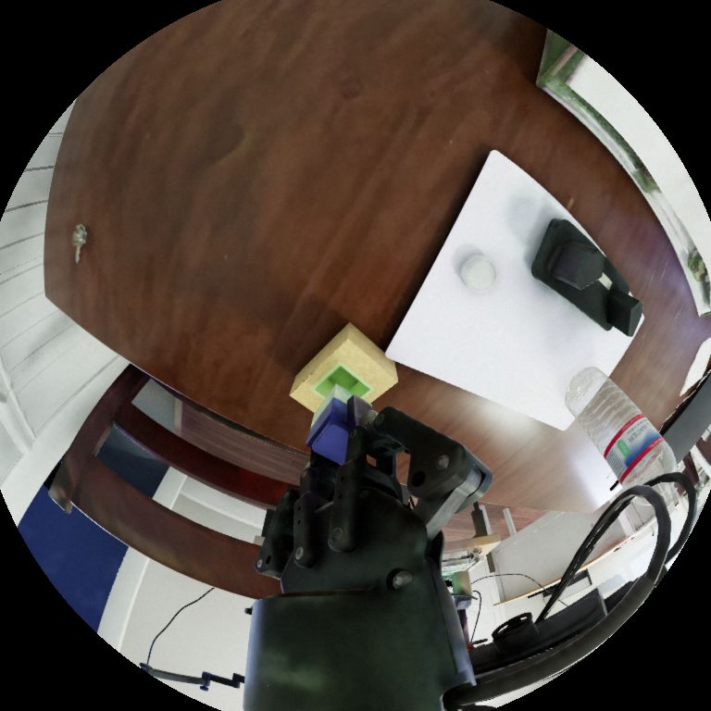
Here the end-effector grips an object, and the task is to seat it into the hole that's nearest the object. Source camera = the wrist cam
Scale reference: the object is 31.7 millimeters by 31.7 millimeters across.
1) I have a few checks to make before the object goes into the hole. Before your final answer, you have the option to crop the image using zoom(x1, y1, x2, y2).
zoom(280, 320, 440, 480)
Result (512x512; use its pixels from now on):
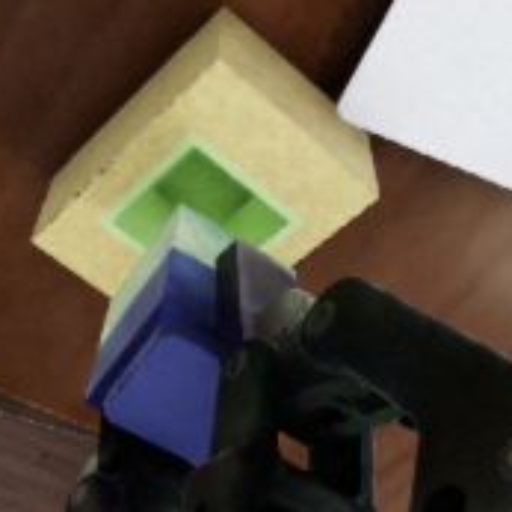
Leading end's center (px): x=201, y=285
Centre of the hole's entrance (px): x=199, y=222
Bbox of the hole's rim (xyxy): [110, 145, 290, 290]
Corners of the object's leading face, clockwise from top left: x=180, y=201, x=295, y=269, x=221, y=359, x=111, y=298
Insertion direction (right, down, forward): [0.03, -0.50, 0.87]
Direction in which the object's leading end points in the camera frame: [0.01, -0.35, 0.94]
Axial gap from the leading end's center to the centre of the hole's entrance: 0.024 m
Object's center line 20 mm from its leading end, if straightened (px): x=195, y=345
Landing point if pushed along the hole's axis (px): x=207, y=223
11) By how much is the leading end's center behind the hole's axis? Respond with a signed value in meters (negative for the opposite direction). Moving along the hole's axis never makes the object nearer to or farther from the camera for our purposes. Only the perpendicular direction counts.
0.000
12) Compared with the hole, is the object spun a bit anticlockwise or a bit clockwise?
anticlockwise
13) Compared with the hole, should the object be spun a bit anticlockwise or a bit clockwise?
clockwise
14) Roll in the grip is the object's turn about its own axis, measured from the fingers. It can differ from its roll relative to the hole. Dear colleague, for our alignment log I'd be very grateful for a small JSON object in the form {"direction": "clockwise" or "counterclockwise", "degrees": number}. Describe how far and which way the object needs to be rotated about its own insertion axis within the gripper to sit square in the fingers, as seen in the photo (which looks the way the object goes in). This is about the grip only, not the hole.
{"direction": "clockwise", "degrees": 9}
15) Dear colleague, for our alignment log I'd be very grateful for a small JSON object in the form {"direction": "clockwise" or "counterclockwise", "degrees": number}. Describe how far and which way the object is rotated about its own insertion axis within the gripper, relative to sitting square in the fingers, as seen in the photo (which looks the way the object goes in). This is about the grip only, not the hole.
{"direction": "counterclockwise", "degrees": 9}
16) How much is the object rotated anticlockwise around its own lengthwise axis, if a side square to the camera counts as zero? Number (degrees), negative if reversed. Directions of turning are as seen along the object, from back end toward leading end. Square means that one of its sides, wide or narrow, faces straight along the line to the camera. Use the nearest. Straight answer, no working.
-27
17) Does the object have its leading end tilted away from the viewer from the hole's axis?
Yes
